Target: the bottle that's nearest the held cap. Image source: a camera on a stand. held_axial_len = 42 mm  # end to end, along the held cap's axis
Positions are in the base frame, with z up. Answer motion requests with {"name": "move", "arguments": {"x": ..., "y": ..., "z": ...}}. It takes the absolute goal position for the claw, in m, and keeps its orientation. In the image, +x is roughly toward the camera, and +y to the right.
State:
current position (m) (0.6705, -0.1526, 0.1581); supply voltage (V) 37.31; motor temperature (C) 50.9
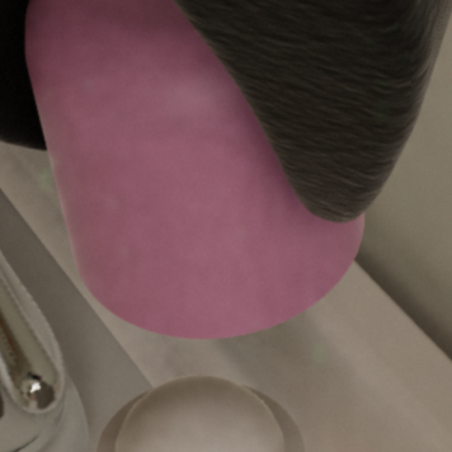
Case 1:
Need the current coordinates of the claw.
(0.6705, -0.1526, 0.1581)
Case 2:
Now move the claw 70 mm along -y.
{"name": "move", "arguments": {"x": 0.6705, "y": -0.2226, "z": 0.1581}}
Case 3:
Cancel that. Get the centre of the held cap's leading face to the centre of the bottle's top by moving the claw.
{"name": "move", "arguments": {"x": 0.6718, "y": -0.1561, "z": 0.1266}}
